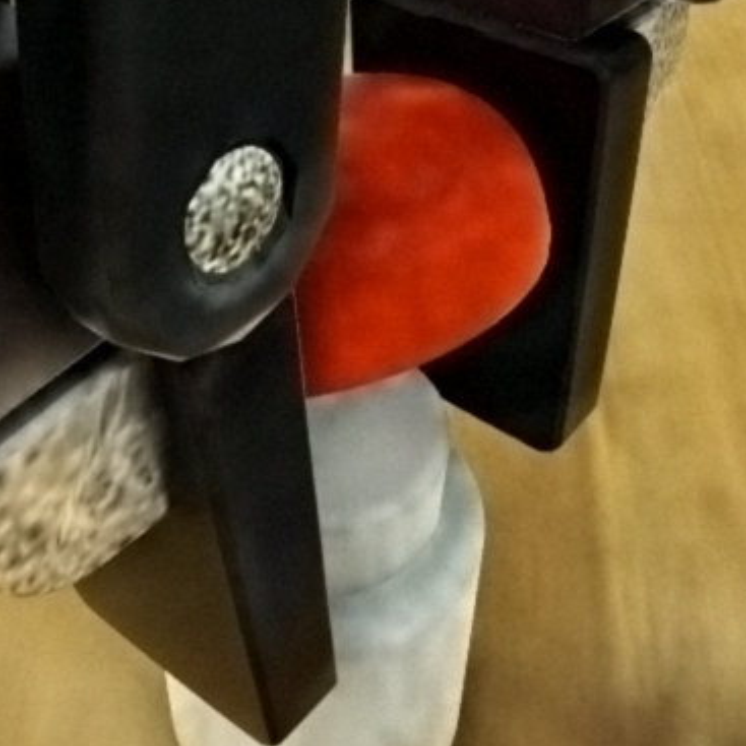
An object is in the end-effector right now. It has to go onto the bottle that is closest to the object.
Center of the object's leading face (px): (332, 276)
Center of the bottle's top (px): (316, 418)
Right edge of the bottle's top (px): (453, 421)
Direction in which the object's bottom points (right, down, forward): [0.20, 0.77, 0.61]
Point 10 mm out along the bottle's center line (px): (318, 327)
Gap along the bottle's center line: 17.2 mm
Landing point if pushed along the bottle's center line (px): (327, 443)

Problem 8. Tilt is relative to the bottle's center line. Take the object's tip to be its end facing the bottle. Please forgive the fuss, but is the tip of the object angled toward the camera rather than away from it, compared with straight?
Yes

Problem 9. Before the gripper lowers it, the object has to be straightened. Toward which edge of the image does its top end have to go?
Right

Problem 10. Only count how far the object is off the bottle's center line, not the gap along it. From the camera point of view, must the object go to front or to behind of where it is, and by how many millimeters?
To behind, 2.6 mm

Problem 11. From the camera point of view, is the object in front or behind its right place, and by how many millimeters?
In front, 2.6 mm

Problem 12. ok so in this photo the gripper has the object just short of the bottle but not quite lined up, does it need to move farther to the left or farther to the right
farther to the left

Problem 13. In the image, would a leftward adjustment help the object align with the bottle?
Yes
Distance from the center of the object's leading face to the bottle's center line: 2.8 mm
